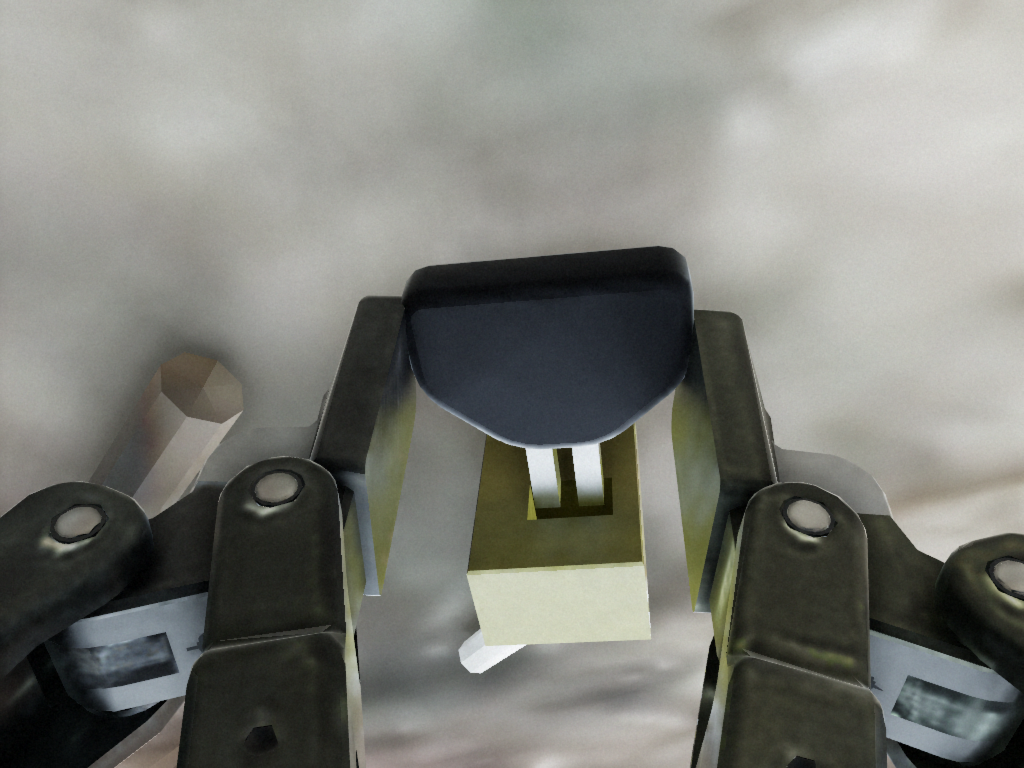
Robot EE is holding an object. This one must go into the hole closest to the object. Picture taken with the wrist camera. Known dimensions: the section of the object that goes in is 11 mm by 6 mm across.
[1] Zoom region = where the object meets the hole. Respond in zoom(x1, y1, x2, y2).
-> zoom(430, 300, 700, 570)
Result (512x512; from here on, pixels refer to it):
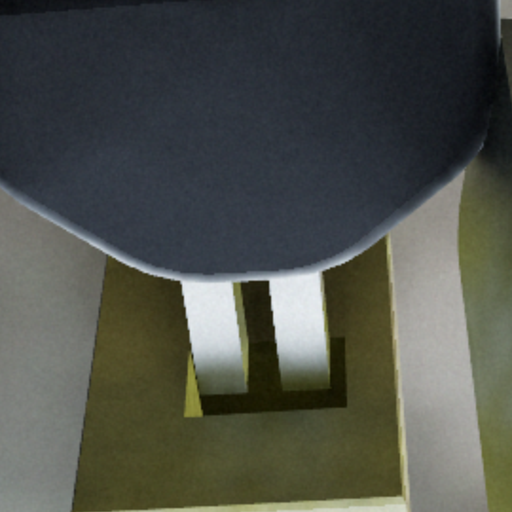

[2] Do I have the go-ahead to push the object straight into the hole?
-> Yes. It's lined up and straight, so push it straight in.

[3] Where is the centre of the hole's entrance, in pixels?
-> (266, 376)

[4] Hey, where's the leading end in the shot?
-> (265, 367)

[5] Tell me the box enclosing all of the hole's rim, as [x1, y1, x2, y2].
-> [184, 336, 347, 417]

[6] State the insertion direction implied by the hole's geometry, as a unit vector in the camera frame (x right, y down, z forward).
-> [0.15, 0.80, 0.58]

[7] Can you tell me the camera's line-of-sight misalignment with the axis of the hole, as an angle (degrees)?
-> 47°

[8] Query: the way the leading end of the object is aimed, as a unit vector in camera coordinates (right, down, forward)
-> [0.13, 0.80, 0.59]

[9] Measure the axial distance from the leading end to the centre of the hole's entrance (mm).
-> 1.1 mm

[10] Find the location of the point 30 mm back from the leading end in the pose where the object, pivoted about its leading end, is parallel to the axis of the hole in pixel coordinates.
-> (220, 77)

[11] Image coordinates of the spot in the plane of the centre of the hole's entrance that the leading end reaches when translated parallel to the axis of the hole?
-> (266, 376)
